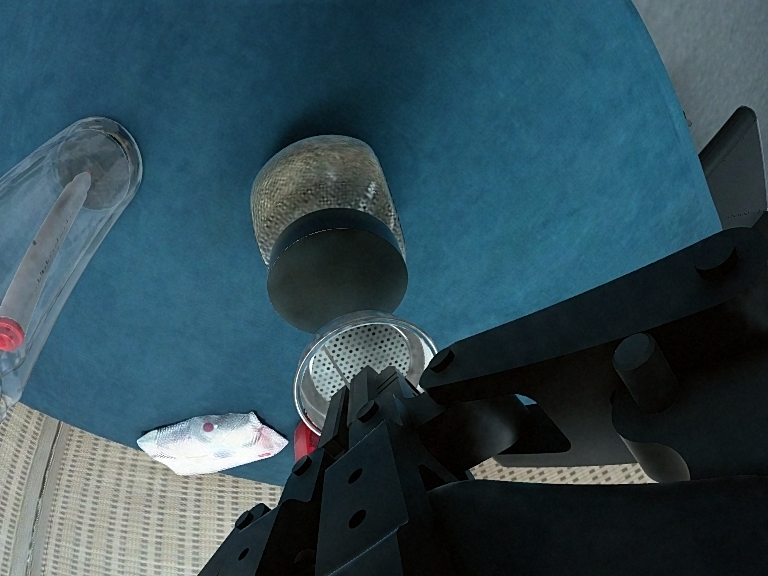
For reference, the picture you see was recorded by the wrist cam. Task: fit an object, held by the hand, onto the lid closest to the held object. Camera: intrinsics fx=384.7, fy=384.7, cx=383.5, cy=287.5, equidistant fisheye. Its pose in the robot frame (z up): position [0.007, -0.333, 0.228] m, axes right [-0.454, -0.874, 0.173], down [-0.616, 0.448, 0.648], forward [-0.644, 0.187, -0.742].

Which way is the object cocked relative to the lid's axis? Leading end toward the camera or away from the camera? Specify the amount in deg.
21° away
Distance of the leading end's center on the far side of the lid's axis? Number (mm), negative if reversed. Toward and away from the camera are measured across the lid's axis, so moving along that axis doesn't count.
-1.6
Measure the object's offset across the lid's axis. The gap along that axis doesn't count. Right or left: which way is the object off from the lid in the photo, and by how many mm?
Right, 4.4 mm
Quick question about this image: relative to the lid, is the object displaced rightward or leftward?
It's displaced rightward.
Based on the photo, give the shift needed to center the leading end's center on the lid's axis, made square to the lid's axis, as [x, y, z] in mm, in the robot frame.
[0.4, 4.7, 0.0]
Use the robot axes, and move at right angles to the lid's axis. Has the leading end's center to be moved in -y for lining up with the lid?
no
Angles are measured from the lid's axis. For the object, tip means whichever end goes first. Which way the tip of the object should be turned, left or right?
It should be turned to the right.
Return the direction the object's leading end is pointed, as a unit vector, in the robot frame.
[-0.26, 0.27, -0.92]
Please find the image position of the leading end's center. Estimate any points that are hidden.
(361, 367)
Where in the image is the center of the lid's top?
(338, 288)
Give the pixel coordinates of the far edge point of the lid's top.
(346, 336)
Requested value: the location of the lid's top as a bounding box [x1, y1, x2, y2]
[267, 228, 407, 337]
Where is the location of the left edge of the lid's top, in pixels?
(268, 299)
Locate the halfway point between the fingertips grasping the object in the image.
(373, 409)
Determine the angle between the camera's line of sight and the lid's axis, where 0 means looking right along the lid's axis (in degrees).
41
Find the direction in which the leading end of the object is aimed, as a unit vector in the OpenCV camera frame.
[-0.28, -0.31, 0.91]
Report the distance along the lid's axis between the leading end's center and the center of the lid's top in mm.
46.3 mm
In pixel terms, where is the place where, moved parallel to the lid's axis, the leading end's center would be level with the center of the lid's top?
(347, 284)
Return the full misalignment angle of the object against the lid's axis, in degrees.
22
